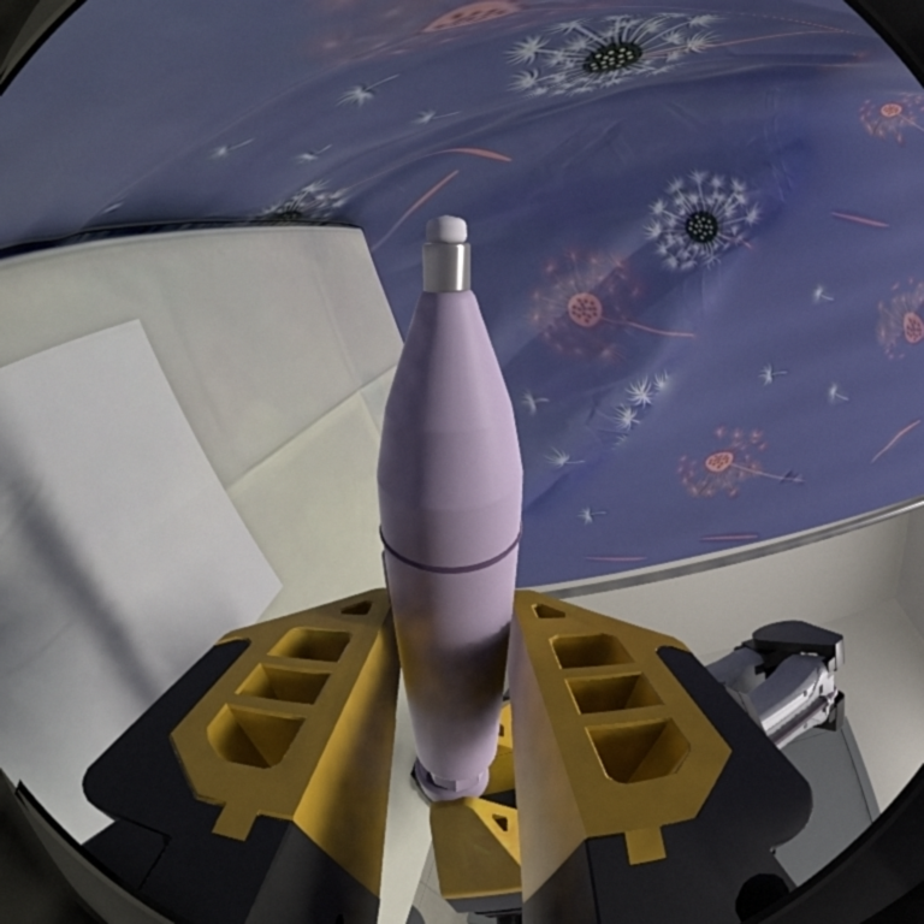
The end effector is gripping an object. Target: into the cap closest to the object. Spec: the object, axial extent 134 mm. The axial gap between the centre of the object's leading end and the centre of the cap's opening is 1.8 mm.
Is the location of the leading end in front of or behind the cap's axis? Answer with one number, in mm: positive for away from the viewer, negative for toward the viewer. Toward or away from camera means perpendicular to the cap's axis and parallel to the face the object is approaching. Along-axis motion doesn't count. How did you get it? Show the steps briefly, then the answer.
Leading end at [457, 766], cap at [450, 762]
Gap along the axis ≈ 1.8 mm
Pushed straight in, it lands at [457, 768]
Its miss has a component of 8.1 px toward the viewer
Scale that way ≈ 2.87 px/mm
Offset = 8.1 / 2.87 = 2.8 mm
Final answer: -2.8

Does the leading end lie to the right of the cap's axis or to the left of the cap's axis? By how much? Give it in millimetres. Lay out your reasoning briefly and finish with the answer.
Leading end at [457, 766], cap at [450, 762]
Gap along the axis ≈ 1.8 mm
Pushed straight in, it lands at [457, 768]
Its miss has a component of 5.5 px to the right
Scale that way ≈ 3.38 px/mm
Offset = 5.5 / 3.38 = 1.6 mm
Final answer: right, 1.6 mm

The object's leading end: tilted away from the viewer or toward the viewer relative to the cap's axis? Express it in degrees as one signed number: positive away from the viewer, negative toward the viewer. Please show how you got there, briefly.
Leading end at [457, 766]
50 mm back along its center line: [454, 673]
If it were straight, that would be at [430, 669]
The difference has a component of 9.0 px toward the viewer
At about 3.65 px/mm, that's 9.0 / 3.65 = 2.5 mm
Its rear end leans asin(2.5 / 50) = 3° that way, so its leading end points away from the viewer
Final answer: +3

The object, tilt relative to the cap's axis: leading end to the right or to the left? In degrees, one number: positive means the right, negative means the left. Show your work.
Leading end at [457, 766]
50 mm back along its center line: [454, 673]
If it were straight, that would be at [430, 669]
The difference has a component of 22.0 px to the right
At about 4.72 px/mm, that's 22.0 / 4.72 = 4.7 mm
Its rear end leans asin(4.7 / 50) = 5° that way, so its leading end points to the left
Final answer: -5

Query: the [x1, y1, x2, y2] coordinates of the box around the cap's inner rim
[419, 737, 481, 789]

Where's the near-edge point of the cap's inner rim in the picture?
[457, 788]

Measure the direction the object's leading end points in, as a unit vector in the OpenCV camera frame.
[0.00, 0.88, 0.48]
